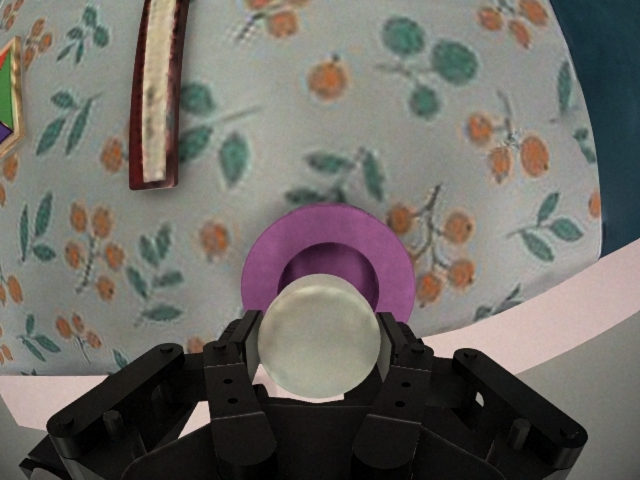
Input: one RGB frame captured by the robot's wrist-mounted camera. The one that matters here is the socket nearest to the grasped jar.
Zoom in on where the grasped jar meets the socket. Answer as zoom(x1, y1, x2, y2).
zoom(180, 180, 400, 400)
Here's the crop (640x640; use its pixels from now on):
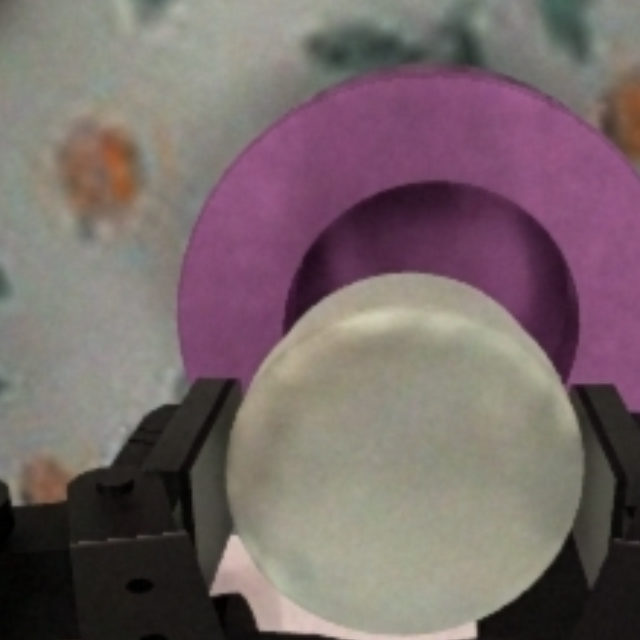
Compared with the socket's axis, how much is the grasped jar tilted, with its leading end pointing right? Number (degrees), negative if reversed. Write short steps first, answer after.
Leading end at x=404, y=412
30 mm back along its center line: x=400, y=490
If it were straight, that would be at x=398, y=494
The difference has a component of 1.8 px right
At about 6.78 px/mm, that's 1.8 / 6.78 = 0.3 mm
Its rear end leans asin(0.3 / 30) = 1° that way, so its leading end points left
Final answer: -1
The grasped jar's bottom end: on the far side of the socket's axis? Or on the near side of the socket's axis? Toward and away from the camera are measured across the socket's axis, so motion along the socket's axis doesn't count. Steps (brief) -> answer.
Leading end at x=404, y=412, socket at x=431, y=333
Gap along the axis ≈ 19.1 mm
Pushed straight in, it lands at x=407, y=373
Its miss has a component of 40.1 px to the far side
Scale that way ≈ 4.79 px/mm
Offset = 40.1 / 4.79 = 8.4 mm
Final answer: far side
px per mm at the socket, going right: 5.2
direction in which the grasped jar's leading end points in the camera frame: [0.02, -0.15, 0.99]
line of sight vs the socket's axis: 19°
